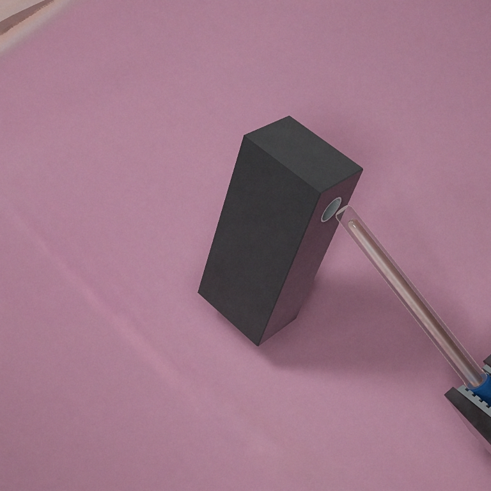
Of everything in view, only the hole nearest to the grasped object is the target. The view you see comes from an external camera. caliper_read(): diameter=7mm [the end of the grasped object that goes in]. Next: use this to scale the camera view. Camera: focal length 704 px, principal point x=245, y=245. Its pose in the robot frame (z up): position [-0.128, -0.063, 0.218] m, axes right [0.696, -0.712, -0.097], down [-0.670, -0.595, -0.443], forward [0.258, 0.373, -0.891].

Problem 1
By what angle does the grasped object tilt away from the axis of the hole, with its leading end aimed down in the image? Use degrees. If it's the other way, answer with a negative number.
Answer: -14
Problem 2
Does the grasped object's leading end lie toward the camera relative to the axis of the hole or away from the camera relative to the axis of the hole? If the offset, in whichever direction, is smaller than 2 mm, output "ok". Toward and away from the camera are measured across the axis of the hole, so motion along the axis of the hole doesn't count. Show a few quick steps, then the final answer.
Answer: Leading end at x=342, y=209, hole at x=331, y=209
Gap along the axis ≈ 5.3 mm
Pushed straight in, it lands at x=330, y=201
Its miss has a component of 5.7 px toward the camera
Scale that way ≈ 0.88 px/mm
Offset = 5.7 / 0.88 = 6.5 mm
Answer: toward
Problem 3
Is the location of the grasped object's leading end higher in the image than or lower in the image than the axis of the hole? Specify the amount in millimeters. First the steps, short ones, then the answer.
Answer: Leading end at x=342, y=209, hole at x=331, y=209
Gap along the axis ≈ 5.3 mm
Pushed straight in, it lands at x=330, y=201
Its miss has a component of 6.3 px up in the image
Scale that way ≈ 2.79 px/mm
Offset = 6.3 / 2.79 = 2.3 mm
Answer: 2.3 mm higher
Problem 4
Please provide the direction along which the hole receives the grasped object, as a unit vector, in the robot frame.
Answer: [0.00, 1.00, 0.00]
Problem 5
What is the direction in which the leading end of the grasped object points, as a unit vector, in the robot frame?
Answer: [0.03, 0.84, 0.54]
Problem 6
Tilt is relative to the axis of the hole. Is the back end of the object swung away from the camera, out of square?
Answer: Yes
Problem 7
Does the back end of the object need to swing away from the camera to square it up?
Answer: No
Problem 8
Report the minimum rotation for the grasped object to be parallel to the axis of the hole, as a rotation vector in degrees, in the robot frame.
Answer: [-33, 0, 2]
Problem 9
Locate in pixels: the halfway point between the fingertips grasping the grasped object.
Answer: x=486, y=396
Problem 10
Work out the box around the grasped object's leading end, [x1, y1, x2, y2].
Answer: [334, 203, 349, 216]
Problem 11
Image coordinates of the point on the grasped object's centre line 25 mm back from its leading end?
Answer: x=384, y=263
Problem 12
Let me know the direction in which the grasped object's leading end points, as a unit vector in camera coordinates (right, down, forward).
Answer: [-0.63, -0.76, -0.16]
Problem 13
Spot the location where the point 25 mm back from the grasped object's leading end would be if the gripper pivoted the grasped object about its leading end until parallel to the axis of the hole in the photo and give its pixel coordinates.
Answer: x=397, y=252
